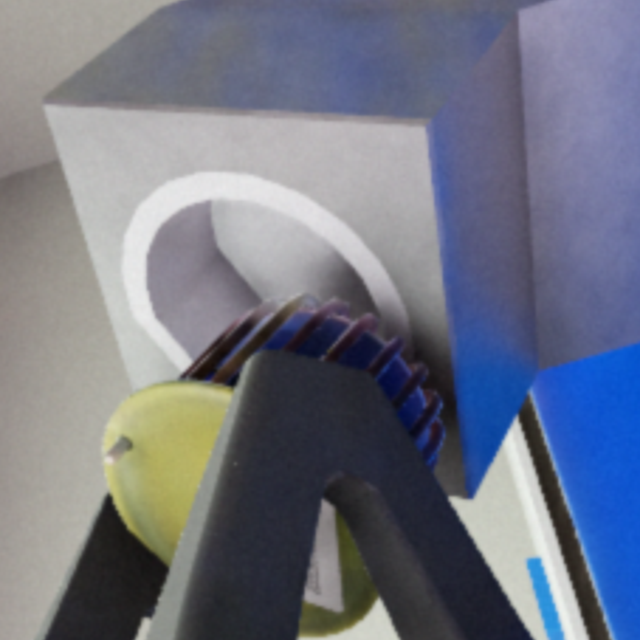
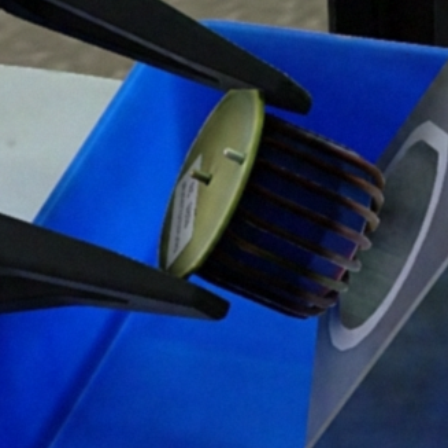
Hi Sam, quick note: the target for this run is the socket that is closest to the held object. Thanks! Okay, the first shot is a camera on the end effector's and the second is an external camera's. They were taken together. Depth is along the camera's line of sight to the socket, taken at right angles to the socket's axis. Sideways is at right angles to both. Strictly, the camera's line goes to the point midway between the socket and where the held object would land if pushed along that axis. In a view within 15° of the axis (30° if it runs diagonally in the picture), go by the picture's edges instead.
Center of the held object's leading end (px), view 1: (342, 386)
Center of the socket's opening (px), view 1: (261, 317)
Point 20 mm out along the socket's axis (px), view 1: (183, 414)
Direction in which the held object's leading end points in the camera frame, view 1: [0.48, -0.56, 0.68]
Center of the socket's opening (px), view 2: (388, 231)
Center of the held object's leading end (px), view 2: (347, 240)
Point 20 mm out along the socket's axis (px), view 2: (278, 184)
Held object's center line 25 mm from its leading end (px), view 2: (215, 184)
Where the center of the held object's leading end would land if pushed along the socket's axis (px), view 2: (359, 245)
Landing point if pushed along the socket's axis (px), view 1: (349, 376)

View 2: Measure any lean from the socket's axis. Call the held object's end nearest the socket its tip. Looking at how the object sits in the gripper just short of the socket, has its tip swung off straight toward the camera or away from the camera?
Its tip has swung 3° away from the camera.

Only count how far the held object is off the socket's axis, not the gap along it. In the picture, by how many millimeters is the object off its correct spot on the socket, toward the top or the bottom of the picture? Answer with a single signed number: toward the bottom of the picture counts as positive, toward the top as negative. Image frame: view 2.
+4 mm

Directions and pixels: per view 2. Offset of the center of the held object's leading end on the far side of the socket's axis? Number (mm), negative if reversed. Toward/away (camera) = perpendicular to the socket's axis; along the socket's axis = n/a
13

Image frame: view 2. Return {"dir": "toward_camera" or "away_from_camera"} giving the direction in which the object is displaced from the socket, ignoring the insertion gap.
{"dir": "away_from_camera"}
